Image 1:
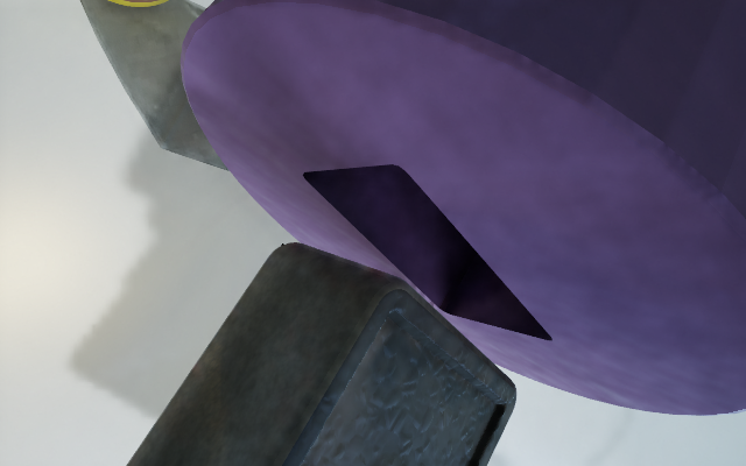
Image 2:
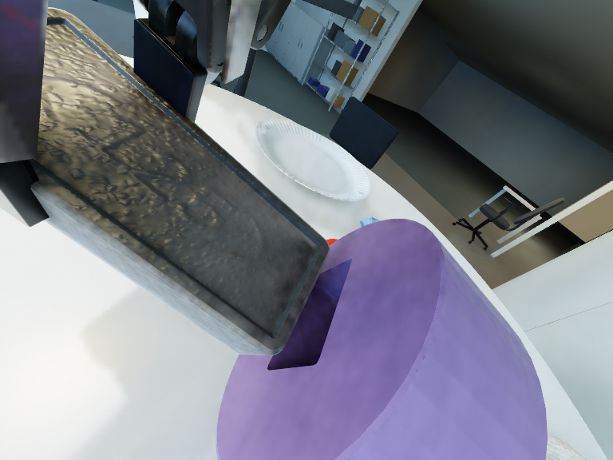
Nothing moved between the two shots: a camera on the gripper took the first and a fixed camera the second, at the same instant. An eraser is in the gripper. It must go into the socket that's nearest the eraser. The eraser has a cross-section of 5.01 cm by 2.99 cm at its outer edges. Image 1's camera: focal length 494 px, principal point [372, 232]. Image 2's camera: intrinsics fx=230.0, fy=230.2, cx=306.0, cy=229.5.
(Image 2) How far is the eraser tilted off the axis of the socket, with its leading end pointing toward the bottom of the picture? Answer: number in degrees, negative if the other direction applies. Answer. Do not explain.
-4
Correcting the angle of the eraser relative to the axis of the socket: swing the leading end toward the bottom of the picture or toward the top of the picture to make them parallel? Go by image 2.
down
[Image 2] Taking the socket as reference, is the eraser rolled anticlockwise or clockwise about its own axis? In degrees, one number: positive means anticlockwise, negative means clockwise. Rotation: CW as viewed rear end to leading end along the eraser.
-8
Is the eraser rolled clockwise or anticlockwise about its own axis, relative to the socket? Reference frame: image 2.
clockwise
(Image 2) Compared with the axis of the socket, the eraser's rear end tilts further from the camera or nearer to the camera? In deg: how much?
0 degrees
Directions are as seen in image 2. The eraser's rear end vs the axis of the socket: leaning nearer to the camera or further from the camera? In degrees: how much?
0 degrees
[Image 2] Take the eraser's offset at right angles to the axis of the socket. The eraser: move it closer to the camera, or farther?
Farther
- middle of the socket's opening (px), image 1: [427, 257]
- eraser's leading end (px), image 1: [410, 313]
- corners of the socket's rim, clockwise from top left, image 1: [298, 172], [399, 163], [556, 342], [443, 312]
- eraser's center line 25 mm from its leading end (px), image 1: [341, 434]
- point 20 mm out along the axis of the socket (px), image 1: [373, 347]
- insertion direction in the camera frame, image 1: [0.52, -0.79, 0.32]
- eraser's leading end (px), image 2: [292, 299]
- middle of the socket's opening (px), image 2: [313, 308]
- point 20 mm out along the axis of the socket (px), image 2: [280, 278]
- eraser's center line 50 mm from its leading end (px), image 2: [191, 220]
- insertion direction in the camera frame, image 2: [0.69, 0.70, 0.18]
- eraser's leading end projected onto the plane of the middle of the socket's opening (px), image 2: [309, 316]
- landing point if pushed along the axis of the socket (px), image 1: [437, 268]
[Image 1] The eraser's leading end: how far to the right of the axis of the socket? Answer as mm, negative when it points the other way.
+2.7
